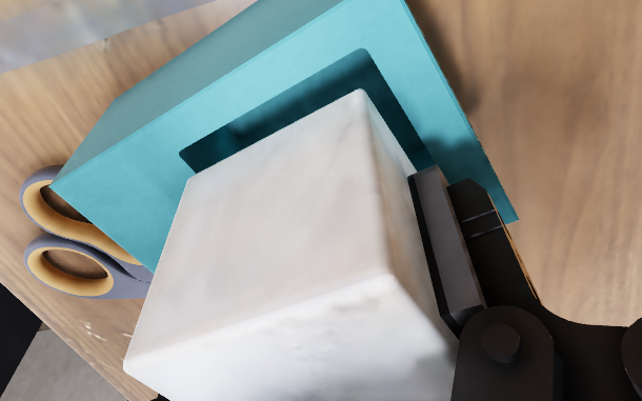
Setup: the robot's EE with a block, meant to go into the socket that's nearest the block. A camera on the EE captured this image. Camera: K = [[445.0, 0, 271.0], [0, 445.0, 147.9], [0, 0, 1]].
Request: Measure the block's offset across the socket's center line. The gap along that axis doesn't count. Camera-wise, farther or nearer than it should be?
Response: Farther
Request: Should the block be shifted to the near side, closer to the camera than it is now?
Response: Yes
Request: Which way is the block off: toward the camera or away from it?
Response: Away from the camera, 5.1 mm.
